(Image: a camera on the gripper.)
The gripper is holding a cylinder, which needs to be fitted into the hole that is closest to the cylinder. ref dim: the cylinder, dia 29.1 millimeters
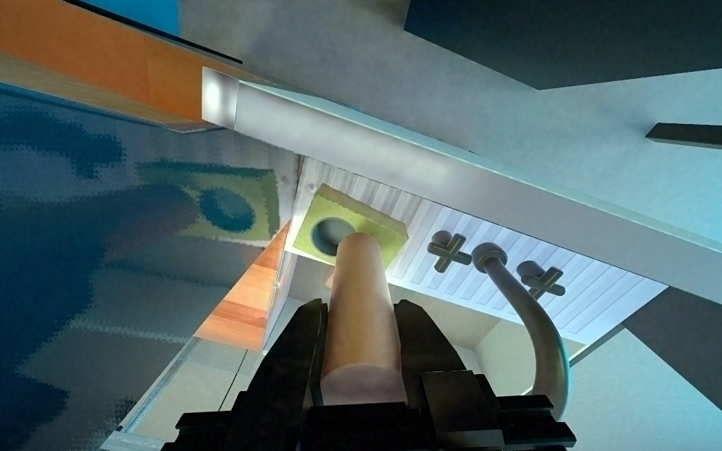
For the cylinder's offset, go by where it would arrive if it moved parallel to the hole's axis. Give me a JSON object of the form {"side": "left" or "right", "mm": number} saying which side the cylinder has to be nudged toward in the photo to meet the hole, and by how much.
{"side": "left", "mm": 19.6}
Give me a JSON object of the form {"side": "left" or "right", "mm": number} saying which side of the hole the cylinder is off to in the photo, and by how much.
{"side": "right", "mm": 19.6}
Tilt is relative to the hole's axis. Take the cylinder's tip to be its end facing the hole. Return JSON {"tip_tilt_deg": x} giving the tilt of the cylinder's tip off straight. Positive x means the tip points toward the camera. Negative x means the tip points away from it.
{"tip_tilt_deg": -5}
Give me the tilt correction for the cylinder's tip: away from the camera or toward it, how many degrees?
Toward the camera, 5°
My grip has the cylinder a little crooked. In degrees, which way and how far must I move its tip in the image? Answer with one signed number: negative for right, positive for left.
-4°
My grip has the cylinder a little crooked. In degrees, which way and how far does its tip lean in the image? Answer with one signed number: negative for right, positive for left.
4°
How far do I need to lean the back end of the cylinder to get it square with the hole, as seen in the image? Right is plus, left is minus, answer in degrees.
-4°
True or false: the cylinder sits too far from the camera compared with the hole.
False
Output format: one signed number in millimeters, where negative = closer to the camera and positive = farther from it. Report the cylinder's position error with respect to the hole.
-4.5
